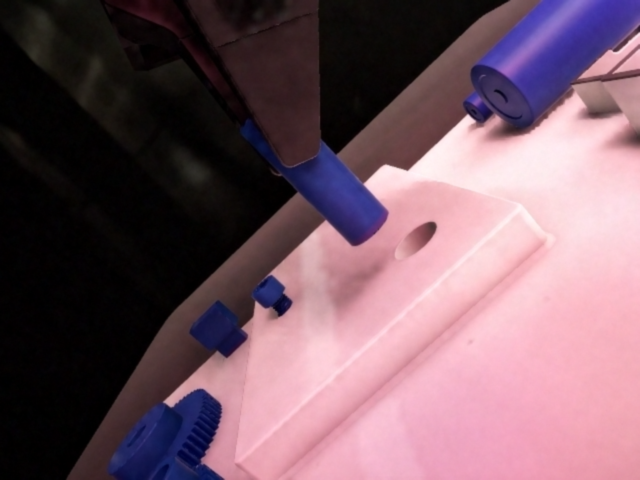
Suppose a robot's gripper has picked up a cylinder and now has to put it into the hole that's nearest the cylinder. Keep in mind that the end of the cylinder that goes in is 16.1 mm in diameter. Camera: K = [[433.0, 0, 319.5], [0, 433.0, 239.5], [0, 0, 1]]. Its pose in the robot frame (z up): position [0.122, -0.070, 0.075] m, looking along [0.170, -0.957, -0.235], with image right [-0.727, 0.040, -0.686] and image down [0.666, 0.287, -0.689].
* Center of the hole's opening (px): [415, 240]
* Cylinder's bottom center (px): [370, 229]
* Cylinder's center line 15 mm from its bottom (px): [338, 195]
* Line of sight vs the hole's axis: 67.9°
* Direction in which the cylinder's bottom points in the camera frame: [0.70, 0.69, 0.20]
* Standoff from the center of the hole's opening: 14 mm
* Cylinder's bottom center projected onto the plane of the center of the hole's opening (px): [398, 259]
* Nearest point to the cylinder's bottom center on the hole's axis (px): [387, 209]

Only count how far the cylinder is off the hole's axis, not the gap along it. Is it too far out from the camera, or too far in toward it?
Too far in toward the camera, 3 mm.

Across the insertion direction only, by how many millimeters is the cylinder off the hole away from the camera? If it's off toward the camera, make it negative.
-3 mm

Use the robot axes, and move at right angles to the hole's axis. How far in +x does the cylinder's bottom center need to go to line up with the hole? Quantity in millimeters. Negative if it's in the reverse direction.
-8

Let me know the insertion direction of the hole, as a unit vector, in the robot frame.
[0.00, 0.00, -1.00]

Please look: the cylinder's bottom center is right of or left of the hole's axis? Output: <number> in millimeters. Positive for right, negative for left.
-8

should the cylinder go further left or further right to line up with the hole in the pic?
further right

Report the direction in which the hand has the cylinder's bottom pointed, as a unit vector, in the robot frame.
[-0.01, 0.03, -1.00]

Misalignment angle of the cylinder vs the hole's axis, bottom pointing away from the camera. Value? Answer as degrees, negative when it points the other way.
-1.8
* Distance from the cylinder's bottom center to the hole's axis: 9 mm
